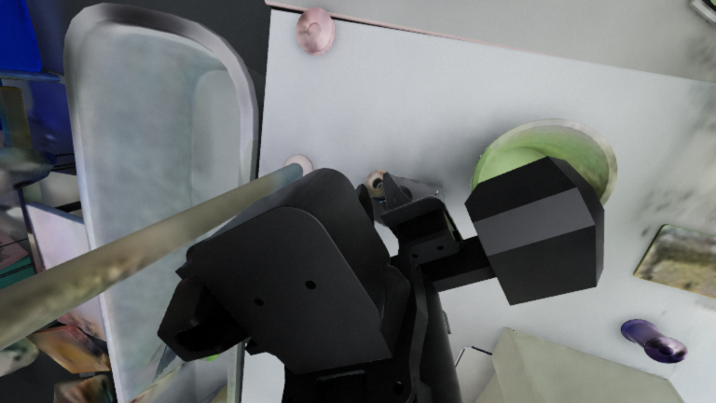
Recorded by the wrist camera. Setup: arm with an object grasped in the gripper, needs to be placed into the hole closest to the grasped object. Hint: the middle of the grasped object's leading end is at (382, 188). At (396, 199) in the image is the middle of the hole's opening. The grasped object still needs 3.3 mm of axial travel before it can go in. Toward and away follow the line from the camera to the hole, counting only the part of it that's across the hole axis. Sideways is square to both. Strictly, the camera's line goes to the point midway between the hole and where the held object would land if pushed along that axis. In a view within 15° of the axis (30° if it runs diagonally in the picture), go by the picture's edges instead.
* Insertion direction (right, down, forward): [0.54, 0.35, 0.77]
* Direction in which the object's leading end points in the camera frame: [0.52, 0.24, 0.82]
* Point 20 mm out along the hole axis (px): (384, 189)
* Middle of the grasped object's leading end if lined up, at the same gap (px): (394, 198)
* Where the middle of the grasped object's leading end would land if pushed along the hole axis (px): (384, 189)

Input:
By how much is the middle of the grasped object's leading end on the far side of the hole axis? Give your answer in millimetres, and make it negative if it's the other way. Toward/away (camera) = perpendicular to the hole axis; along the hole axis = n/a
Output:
15.0

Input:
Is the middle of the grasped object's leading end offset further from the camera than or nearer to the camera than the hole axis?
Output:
Further

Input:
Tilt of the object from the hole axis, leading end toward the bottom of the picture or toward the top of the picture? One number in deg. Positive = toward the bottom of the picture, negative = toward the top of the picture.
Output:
-4

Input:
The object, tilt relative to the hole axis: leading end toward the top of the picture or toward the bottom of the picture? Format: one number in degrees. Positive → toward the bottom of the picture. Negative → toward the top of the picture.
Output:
-4
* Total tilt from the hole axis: 7°
